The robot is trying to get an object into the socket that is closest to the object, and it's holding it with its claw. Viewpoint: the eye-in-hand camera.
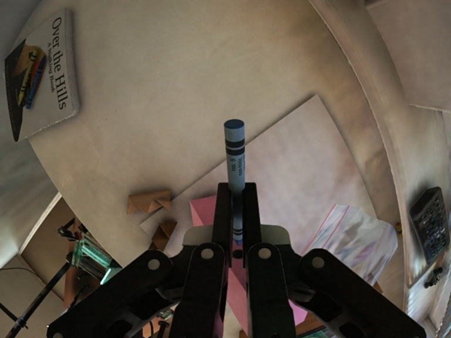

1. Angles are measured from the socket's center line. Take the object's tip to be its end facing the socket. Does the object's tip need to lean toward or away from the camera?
It needs to lean toward the camera.

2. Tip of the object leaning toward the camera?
No
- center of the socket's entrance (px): [238, 254]
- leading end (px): [238, 244]
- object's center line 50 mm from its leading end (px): [237, 196]
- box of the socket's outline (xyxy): [232, 250, 244, 258]
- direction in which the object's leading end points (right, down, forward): [0.06, 0.77, 0.64]
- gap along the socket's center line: 9.4 mm
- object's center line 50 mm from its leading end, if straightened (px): [236, 177]
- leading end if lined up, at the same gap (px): [238, 244]
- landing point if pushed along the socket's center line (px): [238, 254]
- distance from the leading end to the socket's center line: 0.3 mm
